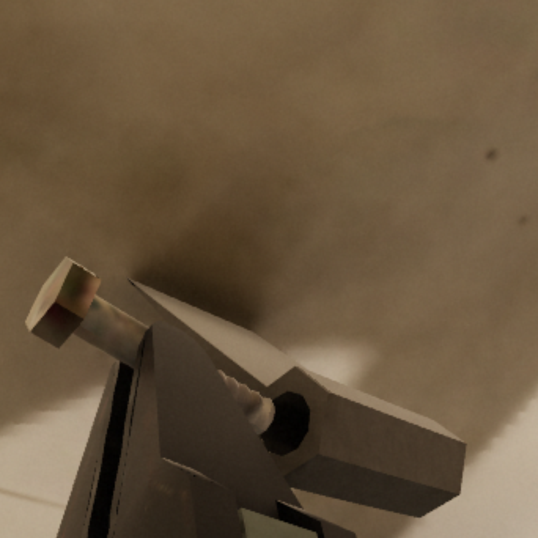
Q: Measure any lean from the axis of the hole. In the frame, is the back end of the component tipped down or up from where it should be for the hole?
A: up
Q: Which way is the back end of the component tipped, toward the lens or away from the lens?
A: Away from the lens
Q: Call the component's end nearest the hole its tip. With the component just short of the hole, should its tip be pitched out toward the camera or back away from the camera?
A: Back away from the camera
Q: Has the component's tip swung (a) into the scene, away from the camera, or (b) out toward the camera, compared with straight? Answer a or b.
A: b
